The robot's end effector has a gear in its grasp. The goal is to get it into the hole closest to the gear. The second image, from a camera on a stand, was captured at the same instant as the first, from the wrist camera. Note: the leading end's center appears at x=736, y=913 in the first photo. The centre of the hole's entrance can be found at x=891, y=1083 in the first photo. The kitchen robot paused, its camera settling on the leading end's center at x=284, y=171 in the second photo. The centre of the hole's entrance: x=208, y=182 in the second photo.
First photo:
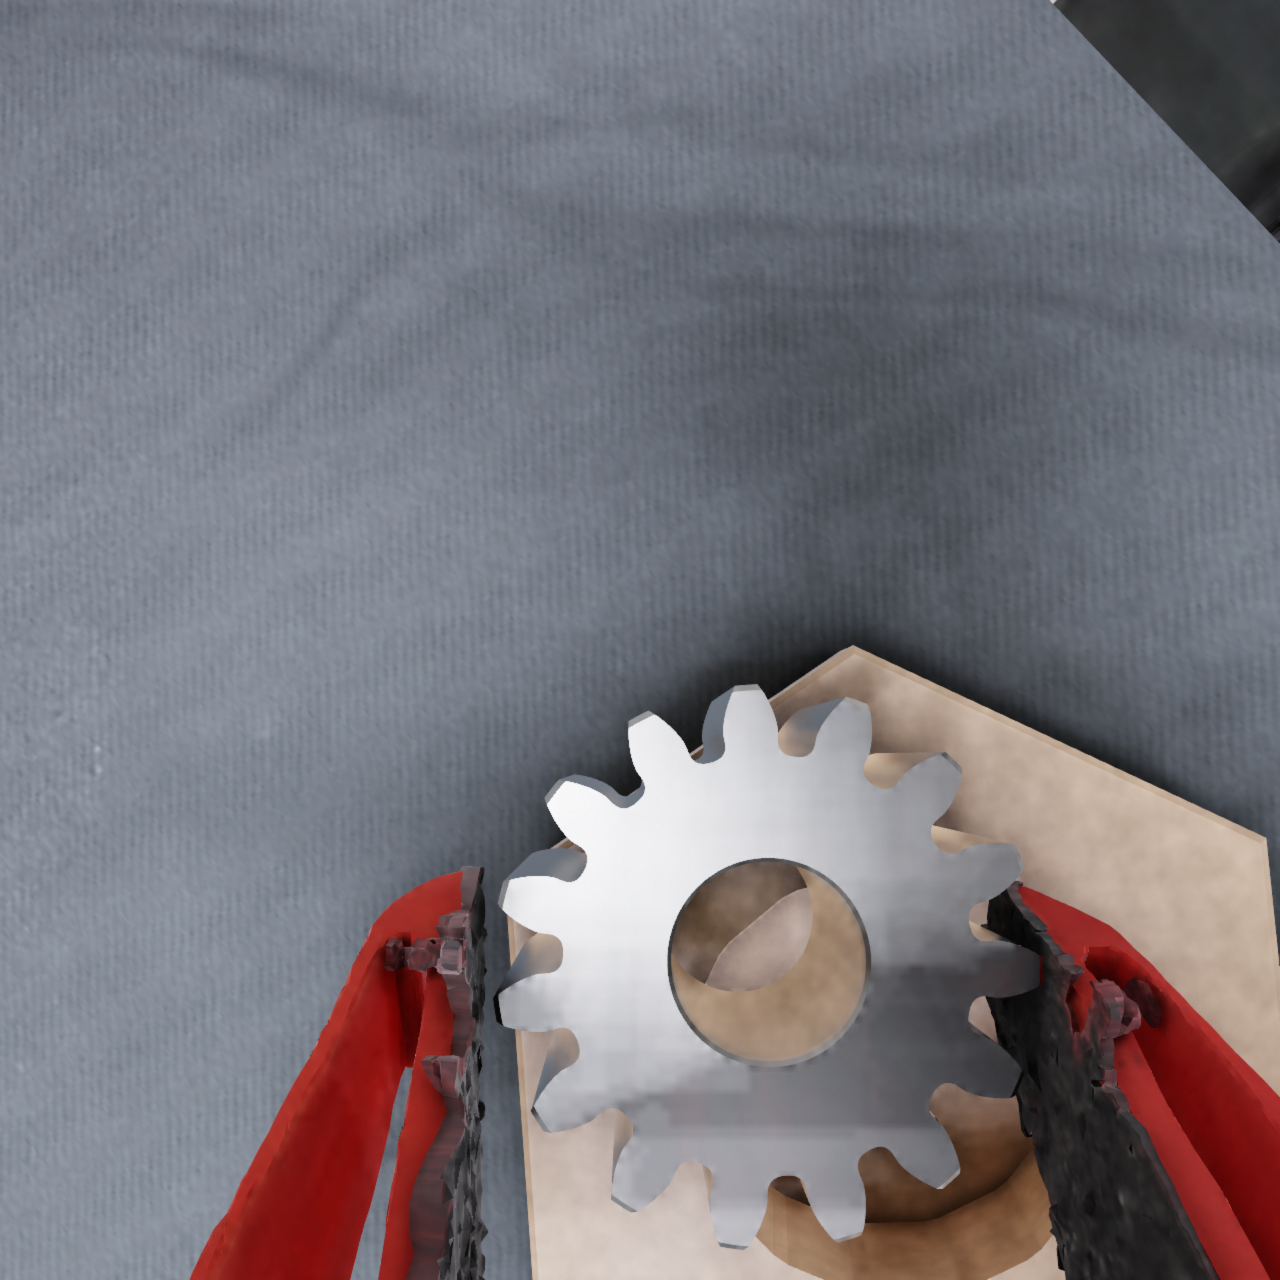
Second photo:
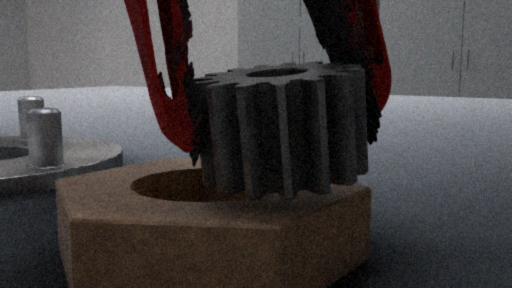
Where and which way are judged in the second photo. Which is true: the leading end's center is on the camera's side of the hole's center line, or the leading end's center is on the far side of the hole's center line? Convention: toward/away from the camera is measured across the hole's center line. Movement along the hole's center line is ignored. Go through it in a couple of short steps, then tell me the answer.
The second photo: leading end at x=284, y=171, hole at x=208, y=182
The first photo: leading end at x=736, y=913, hole at x=891, y=1083
Let g be the gap along the axis, d the offset away from the second photo's camera, and s the offset to the right in the second photo
s ≈ 20.4 mm
In the second photo it looks 2.5 mm out along the axis: 0.98 g + 0.22 d - 0.01 s = 2.5
In the first photo it looks -18.6 mm out along the axis: 0.34 g + 0.76 d - 0.55 s = -18.6
Solving: g = 5.5 mm, d = -12.2 mm
=> Camera's side
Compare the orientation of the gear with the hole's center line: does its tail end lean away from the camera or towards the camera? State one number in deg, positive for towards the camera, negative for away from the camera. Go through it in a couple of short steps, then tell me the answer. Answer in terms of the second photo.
If it were straight, the gear would be seen about 79° from end-on
It's seen about 73° from end-on
Its tail end leans 79 - 73 = 6° towards the camera, so its leading end points away from the camera
=> +6
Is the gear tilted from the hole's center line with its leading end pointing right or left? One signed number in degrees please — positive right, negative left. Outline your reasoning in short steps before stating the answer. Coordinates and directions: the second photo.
Leading end at x=284, y=171
20 mm back along its center line: x=278, y=95
If it were straight, that would be at x=285, y=93
The difference has a component of 7.3 px left
At about 3.99 px/mm, that's 7.3 / 3.99 = 1.8 mm
Its tail end leans asin(1.8 / 20) = 5° that way, so its leading end points right
=> +5
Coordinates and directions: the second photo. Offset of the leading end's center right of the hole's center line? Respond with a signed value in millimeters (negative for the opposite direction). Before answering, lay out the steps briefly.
Leading end at x=284, y=171, hole at x=208, y=182
Gap along the axis ≈ 5.5 mm
Pushed straight in, it lands at x=284, y=192
Its miss has a component of 75.8 px right
Scale that way ≈ 3.71 px/mm
Offset = 75.8 / 3.71 = 20.4 mm
=> +20.4
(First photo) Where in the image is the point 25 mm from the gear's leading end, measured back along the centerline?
x=767, y=959
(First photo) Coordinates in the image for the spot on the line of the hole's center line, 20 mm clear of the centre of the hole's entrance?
x=919, y=1168
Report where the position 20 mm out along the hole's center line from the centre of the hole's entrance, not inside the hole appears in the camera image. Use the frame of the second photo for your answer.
x=207, y=111
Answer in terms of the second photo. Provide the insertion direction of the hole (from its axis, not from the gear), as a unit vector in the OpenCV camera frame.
[0.00, 0.99, 0.15]
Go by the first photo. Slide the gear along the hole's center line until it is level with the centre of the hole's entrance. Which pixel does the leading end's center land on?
x=737, y=902
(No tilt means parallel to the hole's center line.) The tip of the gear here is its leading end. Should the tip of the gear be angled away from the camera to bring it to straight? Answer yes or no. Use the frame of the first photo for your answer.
no
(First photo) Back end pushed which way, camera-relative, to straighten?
Away from the camera.
